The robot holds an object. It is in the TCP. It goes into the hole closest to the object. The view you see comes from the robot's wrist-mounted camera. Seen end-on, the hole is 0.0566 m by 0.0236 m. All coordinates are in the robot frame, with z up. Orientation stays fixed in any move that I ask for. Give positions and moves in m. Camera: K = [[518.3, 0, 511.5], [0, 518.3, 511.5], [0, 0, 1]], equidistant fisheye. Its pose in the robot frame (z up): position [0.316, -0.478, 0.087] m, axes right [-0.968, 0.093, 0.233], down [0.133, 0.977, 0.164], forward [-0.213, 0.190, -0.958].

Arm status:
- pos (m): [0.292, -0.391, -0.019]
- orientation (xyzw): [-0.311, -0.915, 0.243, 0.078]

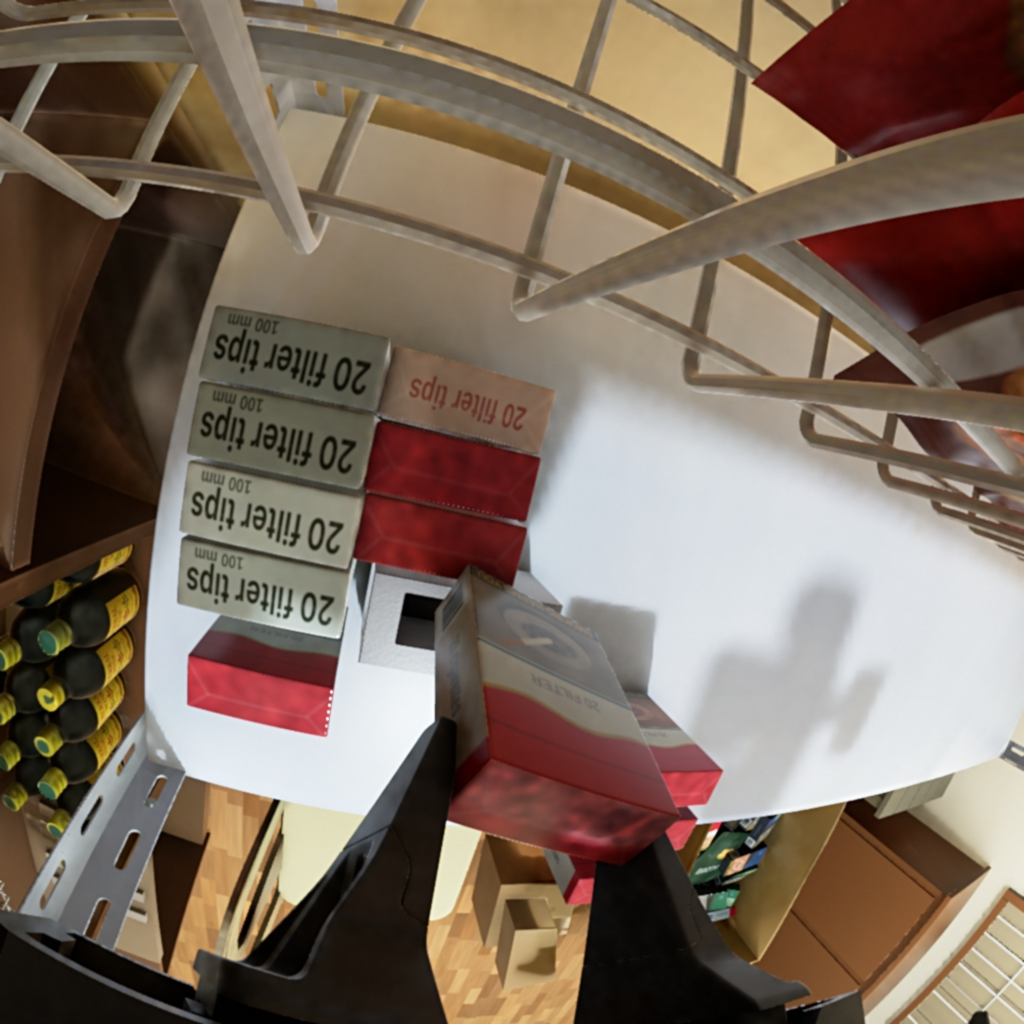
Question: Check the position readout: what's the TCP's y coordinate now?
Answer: -0.391
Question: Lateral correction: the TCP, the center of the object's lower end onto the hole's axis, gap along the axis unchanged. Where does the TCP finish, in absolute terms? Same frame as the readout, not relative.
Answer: [0.307, -0.377, -0.019]
